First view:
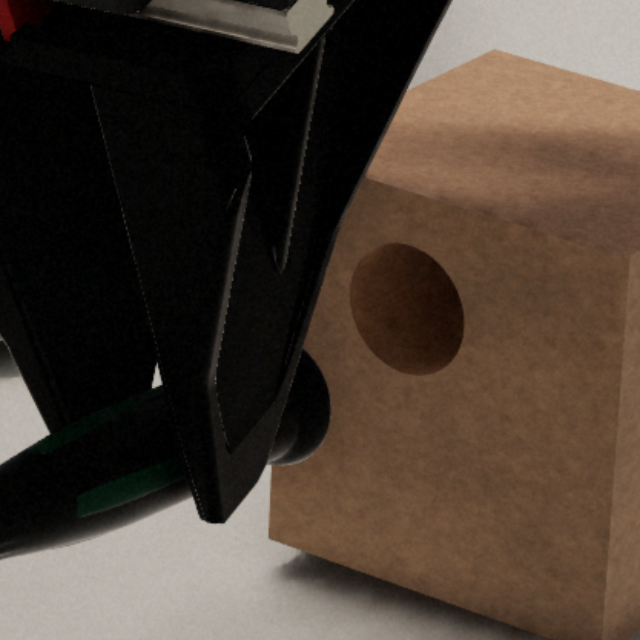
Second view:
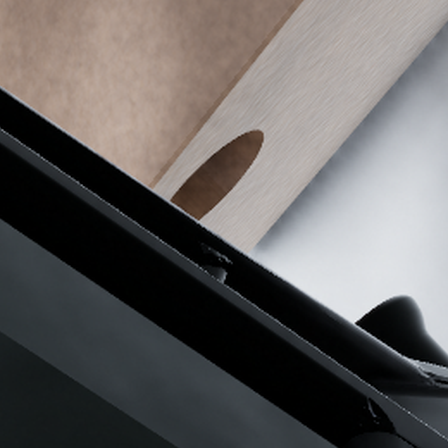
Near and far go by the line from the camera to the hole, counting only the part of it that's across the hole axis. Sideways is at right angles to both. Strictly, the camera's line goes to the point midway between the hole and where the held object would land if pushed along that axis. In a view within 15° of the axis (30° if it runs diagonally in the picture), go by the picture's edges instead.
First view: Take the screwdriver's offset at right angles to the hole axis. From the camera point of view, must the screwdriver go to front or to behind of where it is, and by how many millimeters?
To front, 5 mm
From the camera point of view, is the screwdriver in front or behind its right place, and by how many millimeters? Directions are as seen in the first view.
Behind, 5 mm
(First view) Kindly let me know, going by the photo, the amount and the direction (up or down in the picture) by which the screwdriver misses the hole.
Down, 2 mm
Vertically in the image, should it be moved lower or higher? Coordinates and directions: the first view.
Higher
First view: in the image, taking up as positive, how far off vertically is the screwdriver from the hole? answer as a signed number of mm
-2 mm
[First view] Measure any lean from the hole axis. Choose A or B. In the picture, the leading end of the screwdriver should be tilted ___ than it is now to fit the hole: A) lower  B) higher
B
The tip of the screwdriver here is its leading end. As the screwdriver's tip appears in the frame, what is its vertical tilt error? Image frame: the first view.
Tip tilted down
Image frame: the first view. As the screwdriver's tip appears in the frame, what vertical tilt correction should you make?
Tip tilted up
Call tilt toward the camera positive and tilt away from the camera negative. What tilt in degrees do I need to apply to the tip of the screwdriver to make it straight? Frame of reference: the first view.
+3.3°
